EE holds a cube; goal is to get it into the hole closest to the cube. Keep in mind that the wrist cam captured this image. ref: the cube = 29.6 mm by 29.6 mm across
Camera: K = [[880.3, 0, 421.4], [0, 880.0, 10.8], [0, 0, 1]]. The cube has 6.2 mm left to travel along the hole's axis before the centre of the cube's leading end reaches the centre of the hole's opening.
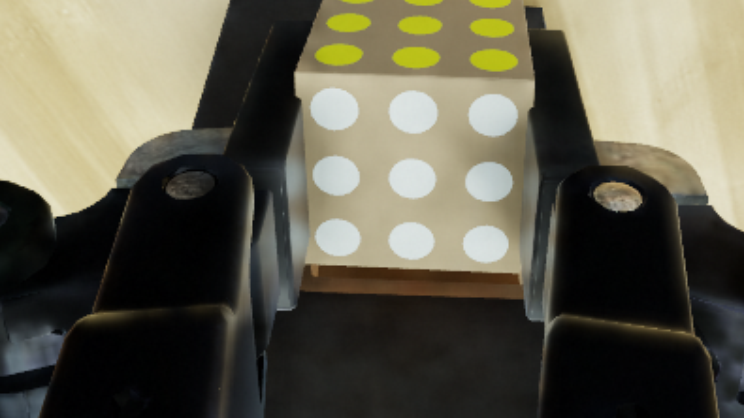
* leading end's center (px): (417, 205)
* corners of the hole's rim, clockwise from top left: (327, 119), (521, 127), (546, 285), (310, 277)
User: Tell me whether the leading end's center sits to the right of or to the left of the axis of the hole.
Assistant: left
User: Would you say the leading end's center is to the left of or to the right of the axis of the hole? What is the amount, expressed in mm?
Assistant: 1 mm left
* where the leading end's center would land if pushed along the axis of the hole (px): (414, 233)
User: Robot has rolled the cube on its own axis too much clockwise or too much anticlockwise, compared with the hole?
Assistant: clockwise
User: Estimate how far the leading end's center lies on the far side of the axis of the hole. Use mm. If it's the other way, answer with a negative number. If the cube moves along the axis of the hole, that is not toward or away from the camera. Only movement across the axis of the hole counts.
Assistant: -9
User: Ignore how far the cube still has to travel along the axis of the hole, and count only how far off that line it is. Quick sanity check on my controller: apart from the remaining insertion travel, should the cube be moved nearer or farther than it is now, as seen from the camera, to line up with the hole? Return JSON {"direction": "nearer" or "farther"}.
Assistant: {"direction": "farther"}
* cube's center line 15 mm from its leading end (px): (418, 118)
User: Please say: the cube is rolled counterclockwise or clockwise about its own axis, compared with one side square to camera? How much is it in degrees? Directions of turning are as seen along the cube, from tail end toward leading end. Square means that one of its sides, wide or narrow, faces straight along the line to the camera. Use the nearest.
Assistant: 2° clockwise
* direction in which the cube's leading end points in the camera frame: [-0.02, 0.92, 0.40]
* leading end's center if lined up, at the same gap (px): (430, 166)
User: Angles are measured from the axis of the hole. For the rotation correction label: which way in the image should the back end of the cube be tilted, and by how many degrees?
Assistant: Right, 4°
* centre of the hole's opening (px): (427, 194)
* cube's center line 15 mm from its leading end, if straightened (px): (424, 129)
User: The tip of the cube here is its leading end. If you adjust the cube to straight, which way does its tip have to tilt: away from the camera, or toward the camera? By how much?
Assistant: Away from the camera, 10 degrees
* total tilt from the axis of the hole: 11°
